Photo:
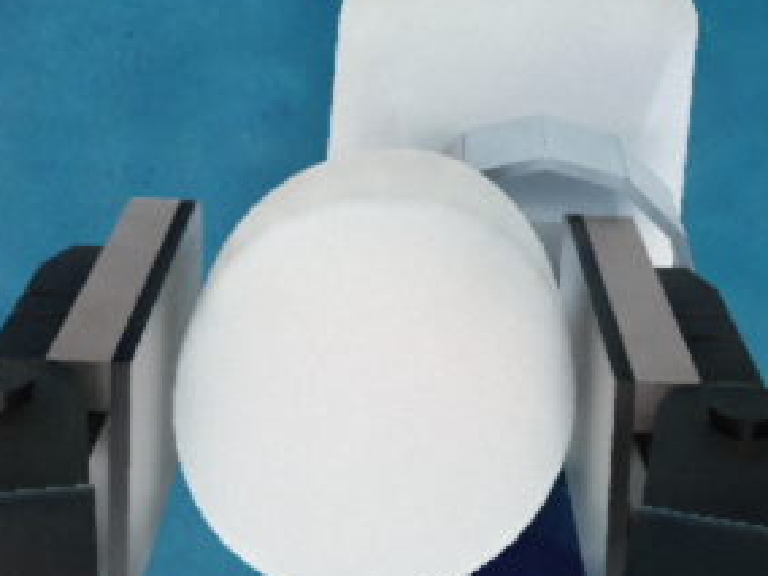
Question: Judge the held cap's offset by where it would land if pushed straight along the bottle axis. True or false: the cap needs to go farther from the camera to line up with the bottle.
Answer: True
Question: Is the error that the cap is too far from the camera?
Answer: No
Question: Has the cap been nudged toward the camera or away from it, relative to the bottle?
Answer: Toward it
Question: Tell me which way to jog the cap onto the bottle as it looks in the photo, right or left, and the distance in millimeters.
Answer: Right, 16 millimeters
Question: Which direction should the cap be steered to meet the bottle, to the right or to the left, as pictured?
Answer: It should be steered to the right.
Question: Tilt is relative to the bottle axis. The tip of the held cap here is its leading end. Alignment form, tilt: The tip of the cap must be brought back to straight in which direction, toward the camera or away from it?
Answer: The tip must be brought back 10° toward the camera.
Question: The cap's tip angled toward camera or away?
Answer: away
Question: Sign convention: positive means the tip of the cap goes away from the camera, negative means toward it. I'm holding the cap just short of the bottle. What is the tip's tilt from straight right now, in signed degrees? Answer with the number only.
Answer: 10
